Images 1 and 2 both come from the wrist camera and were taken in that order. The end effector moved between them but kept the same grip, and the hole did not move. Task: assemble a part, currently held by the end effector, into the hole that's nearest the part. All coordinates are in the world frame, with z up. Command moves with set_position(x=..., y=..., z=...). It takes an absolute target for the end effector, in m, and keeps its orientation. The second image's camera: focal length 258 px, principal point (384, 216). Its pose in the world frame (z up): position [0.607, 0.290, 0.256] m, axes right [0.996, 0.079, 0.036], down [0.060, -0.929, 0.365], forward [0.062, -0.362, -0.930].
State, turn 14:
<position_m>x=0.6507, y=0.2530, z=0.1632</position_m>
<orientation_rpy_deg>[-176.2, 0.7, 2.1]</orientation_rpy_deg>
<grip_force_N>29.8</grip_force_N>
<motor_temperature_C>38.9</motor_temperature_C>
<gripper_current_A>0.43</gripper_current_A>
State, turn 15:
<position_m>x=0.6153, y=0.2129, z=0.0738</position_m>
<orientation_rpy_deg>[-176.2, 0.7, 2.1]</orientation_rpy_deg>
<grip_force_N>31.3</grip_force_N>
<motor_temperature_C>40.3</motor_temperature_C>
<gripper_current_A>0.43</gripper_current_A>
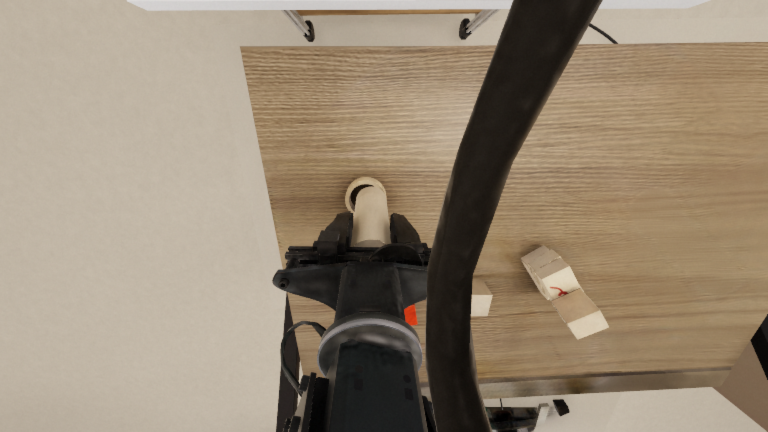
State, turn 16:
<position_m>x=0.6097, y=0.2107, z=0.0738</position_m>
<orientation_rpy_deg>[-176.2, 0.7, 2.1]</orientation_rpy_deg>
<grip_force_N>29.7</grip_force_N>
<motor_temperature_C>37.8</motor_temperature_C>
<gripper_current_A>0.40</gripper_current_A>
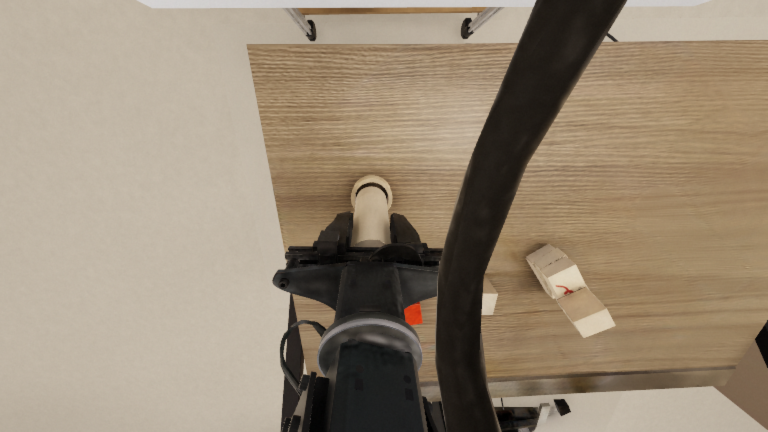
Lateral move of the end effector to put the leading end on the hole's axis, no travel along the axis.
set_position(x=0.6100, y=0.2108, z=0.0738)
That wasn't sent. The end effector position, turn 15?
x=0.6153, y=0.2129, z=0.0738
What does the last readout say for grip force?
29.7 N
